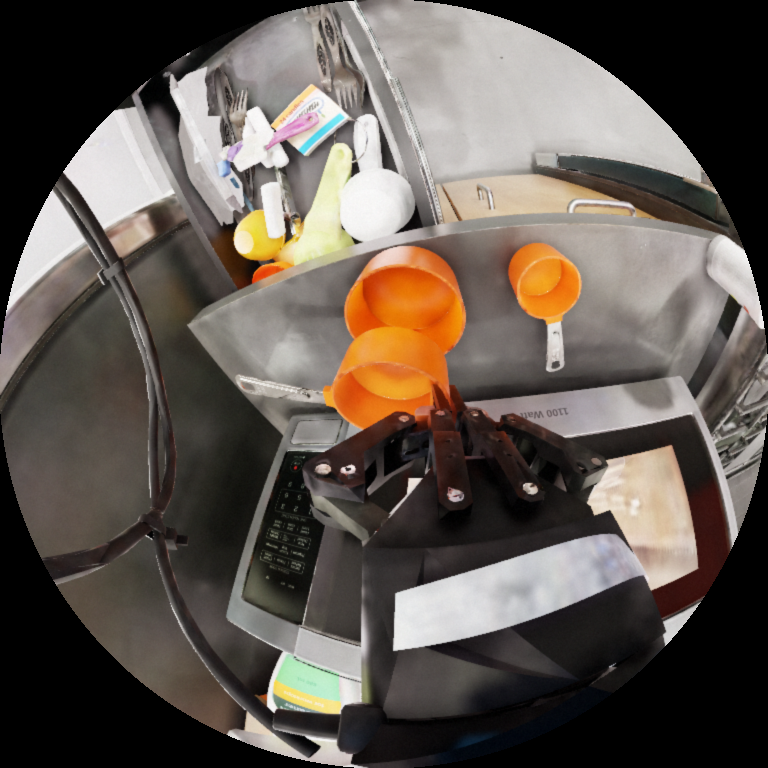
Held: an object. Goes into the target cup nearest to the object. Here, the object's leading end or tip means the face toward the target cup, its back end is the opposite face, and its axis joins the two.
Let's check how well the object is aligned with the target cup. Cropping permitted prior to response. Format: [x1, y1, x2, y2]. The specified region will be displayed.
[290, 250, 500, 460]
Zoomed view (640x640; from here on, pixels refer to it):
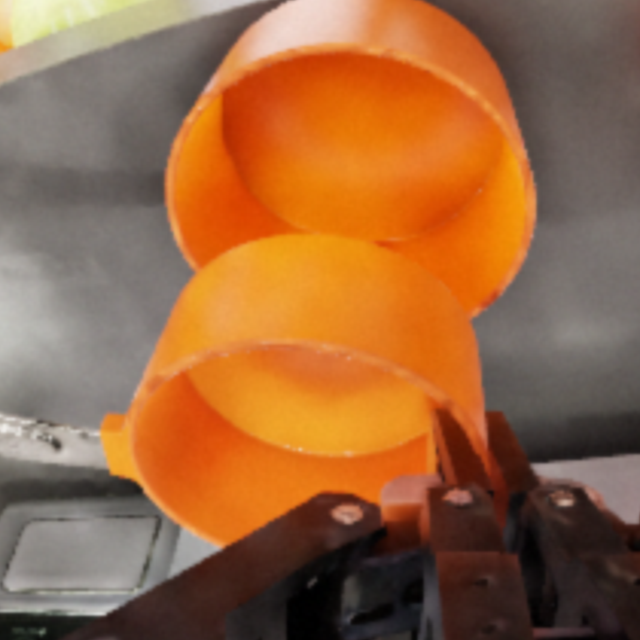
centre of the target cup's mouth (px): x=347, y=217
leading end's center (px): x=322, y=356
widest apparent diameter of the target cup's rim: 351 px
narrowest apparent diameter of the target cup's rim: 286 px
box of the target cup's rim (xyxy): [175, 56, 525, 345]
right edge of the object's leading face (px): x=473, y=380
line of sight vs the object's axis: 45°
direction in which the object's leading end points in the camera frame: [0.14, -0.74, 0.66]
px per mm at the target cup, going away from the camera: 3.4
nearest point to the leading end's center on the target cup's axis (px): x=336, y=293
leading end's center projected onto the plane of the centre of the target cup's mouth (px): x=334, y=278

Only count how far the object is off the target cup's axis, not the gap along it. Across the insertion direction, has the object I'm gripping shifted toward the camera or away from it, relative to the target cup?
It has shifted away from the camera.
